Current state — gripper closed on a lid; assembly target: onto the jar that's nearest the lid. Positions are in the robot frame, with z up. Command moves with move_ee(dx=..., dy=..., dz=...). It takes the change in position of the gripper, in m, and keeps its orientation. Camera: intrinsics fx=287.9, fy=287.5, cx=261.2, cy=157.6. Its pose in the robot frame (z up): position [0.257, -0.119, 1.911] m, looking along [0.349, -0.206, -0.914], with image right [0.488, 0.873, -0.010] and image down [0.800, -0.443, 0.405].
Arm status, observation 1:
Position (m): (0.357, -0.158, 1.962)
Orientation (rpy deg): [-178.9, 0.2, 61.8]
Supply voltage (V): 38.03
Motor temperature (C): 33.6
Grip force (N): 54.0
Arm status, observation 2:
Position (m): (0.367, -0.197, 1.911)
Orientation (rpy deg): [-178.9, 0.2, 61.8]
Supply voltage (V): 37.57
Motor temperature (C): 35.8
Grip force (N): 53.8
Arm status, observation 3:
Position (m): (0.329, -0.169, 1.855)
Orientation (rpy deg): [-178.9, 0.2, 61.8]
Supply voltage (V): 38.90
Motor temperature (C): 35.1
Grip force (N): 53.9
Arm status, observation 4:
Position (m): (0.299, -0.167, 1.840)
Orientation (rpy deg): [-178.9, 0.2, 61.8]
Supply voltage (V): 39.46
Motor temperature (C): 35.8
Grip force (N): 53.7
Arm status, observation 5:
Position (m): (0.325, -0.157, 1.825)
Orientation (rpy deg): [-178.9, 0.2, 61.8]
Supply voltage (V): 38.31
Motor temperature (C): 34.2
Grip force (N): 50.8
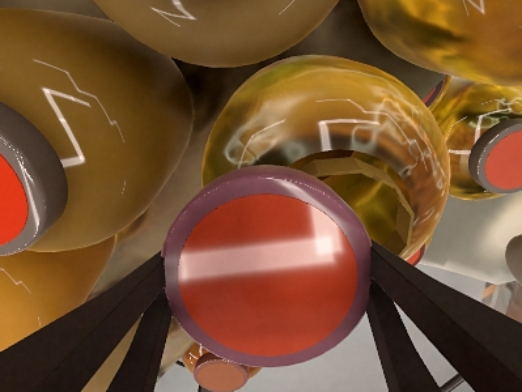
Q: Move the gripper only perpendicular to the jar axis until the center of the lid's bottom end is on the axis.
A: move_ee(dx=0.014, dy=0.026, dz=0.000)

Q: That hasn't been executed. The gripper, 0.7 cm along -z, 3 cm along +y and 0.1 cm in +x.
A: move_ee(dx=0.001, dy=0.030, dz=-0.007)
